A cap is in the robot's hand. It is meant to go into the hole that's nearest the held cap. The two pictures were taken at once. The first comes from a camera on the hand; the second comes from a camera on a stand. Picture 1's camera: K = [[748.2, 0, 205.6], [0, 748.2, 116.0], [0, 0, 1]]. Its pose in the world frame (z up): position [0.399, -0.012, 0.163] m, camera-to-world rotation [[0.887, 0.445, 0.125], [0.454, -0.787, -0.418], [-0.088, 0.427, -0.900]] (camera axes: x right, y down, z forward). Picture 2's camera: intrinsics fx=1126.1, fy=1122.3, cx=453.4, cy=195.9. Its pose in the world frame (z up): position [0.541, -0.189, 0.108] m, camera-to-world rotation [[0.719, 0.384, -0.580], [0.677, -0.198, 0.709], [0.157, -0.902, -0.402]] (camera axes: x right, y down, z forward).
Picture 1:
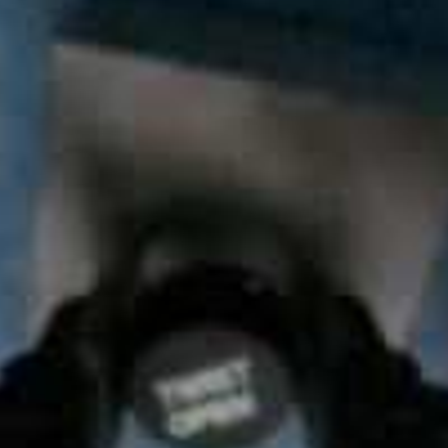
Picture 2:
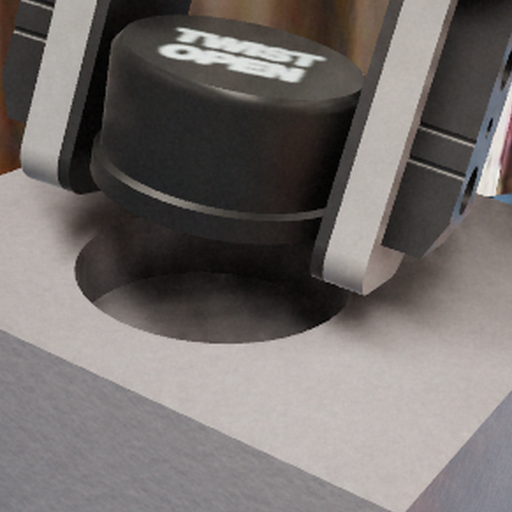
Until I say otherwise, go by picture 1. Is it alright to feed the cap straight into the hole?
Not yet. Tilt the cap's rear end 4.0° left and 3.4° away from the camera, pivoting on its leading end. Then push it straight in.
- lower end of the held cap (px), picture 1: (212, 333)
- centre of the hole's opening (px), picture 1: (216, 292)
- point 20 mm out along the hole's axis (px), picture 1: (208, 359)
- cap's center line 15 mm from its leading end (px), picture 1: (212, 387)
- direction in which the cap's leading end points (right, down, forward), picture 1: [0.01, -0.38, 0.92]
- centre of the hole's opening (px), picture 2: (217, 270)
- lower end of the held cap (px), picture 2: (226, 183)
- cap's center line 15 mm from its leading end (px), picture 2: (247, 71)
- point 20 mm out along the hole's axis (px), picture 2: (229, 128)
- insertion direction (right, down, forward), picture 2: [-0.16, 0.90, 0.40]
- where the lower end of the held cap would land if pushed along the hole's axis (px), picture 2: (219, 271)
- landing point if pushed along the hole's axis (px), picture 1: (217, 292)
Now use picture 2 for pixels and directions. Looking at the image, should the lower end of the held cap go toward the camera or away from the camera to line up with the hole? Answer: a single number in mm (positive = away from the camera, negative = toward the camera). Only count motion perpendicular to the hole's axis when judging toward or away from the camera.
0.2
